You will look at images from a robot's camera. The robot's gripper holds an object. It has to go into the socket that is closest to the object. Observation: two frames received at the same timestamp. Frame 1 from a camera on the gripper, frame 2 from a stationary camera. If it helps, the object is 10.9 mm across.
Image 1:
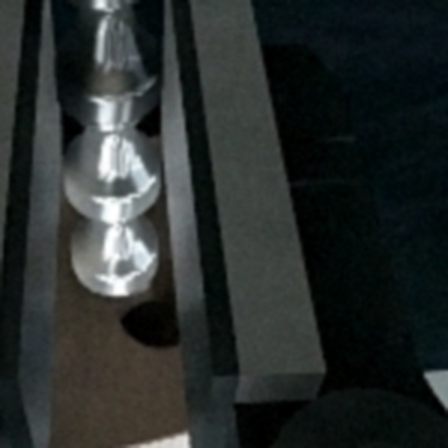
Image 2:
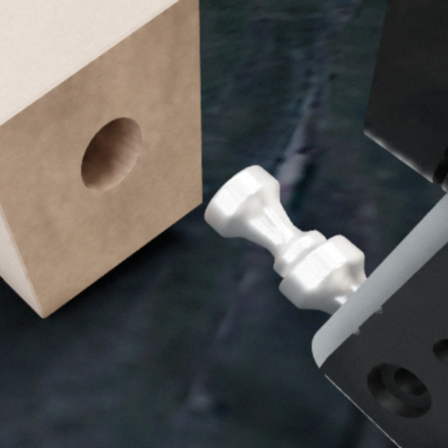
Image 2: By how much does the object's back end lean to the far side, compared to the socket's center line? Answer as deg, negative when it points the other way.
10
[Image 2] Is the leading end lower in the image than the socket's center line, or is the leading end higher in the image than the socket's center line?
higher
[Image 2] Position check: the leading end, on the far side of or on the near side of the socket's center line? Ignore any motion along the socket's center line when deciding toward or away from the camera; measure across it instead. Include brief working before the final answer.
Image 2: leading end at (231,193), socket at (111,156)
Image 1: leading end at (115,259), socket at (160,302)
Let g be the gap along the axis, d the offset away from image 2's camera, and s the offset downward in image 2
s ≈ -4.5 mm
In image 2 it looks 19.3 mm out along the axis: 0.76 g + 0.65 d + 0.02 s = 19.3
In image 1 it looks -6.5 mm across the axis (right is positive): -0.86 d + 0.51 s = -6.5
Solving: g = 21.3 mm, d = 4.9 mm
Answer: far side
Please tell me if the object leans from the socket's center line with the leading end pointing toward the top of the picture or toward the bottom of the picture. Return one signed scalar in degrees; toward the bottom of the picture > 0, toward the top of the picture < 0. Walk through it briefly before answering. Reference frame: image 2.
Leading end at (231,193)
20 mm back along its center line: (328,280)
If it were straight, that would be at (342,257)
The difference has a component of 27.0 px toward the bottom of the picture
At about 7.83 px/mm, that's 27.0 / 7.83 = 3.4 mm
Its back end leans asin(3.4 / 20) = 10° that way, so its leading end points toward the top of the picture
Answer: -10
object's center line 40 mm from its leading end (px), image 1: (106,31)
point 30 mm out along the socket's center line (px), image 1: (170,235)
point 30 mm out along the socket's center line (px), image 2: (242,237)
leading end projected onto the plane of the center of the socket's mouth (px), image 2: (141,141)
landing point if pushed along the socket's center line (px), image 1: (115,303)
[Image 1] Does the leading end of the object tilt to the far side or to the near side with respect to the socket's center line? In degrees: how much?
near side, 14°
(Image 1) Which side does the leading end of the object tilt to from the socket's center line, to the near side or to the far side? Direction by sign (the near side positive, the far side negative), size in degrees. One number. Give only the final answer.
14
